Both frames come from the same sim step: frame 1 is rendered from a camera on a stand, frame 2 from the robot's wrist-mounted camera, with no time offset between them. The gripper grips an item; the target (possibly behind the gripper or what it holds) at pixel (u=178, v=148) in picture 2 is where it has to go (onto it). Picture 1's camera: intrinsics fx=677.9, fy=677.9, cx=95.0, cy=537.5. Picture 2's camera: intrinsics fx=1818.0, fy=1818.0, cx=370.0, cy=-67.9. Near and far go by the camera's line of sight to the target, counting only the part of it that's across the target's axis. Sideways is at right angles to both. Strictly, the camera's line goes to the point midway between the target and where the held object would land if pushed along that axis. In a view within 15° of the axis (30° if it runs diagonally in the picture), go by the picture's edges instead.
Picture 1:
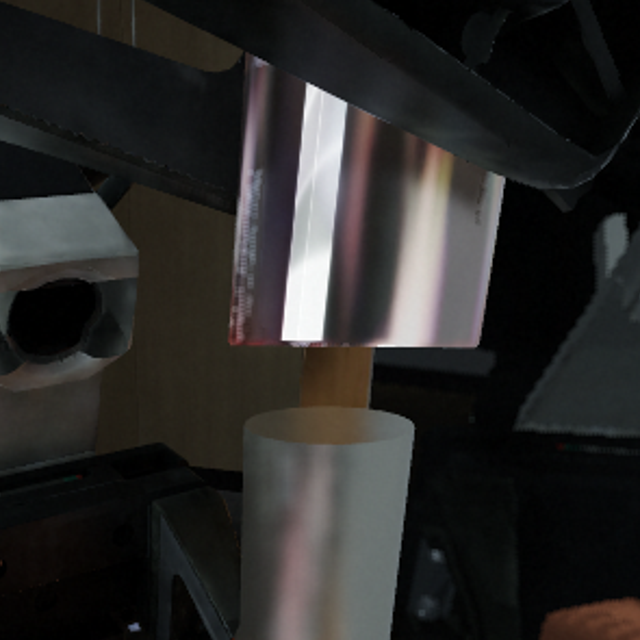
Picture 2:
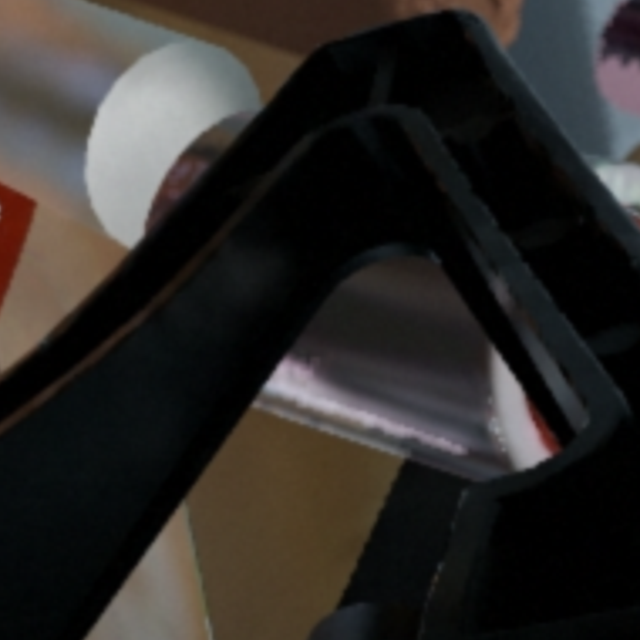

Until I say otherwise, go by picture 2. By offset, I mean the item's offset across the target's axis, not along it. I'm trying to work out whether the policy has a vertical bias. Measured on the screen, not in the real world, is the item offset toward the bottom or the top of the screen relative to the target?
Bottom
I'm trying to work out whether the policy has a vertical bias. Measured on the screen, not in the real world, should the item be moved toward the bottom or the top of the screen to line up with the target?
Top
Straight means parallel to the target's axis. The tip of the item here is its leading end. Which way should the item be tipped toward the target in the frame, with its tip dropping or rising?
rising
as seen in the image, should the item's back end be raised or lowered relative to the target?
it should be lowered.
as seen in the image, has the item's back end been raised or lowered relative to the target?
it's been raised.
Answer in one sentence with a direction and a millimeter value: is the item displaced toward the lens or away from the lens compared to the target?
It is displaced 3.9 mm away from the lens.
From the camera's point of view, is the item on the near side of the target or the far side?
The far side.
